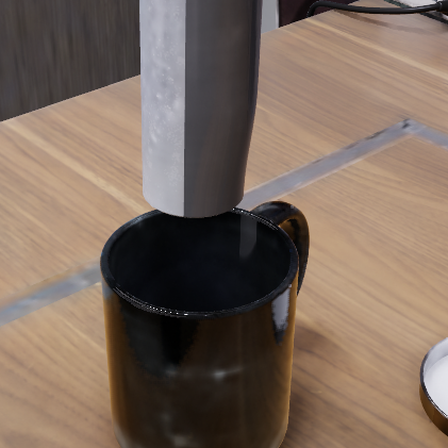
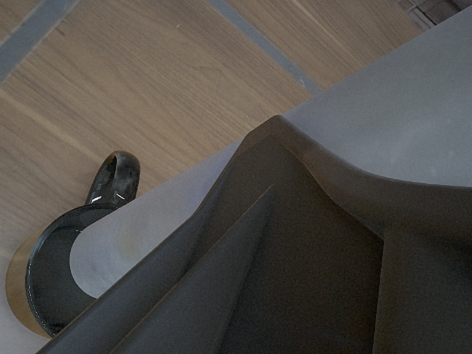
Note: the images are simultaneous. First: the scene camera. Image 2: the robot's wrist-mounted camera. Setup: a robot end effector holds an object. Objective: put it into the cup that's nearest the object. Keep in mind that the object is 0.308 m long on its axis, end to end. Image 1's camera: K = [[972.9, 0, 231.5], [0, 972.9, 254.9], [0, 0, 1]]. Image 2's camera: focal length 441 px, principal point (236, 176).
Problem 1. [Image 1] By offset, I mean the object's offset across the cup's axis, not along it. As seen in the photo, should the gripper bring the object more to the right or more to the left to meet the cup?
It should bring it more to the right.

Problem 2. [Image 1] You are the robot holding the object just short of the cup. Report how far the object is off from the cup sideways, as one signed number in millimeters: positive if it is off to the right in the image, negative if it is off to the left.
-2.8 mm

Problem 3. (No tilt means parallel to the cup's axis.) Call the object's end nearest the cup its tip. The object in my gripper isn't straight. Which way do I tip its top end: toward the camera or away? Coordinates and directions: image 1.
Toward the camera.

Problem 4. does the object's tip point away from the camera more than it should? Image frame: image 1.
no

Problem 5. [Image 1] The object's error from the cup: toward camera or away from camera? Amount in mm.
Away from camera, 9.0 mm.

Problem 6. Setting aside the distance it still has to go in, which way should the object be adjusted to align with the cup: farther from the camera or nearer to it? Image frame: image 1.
Nearer
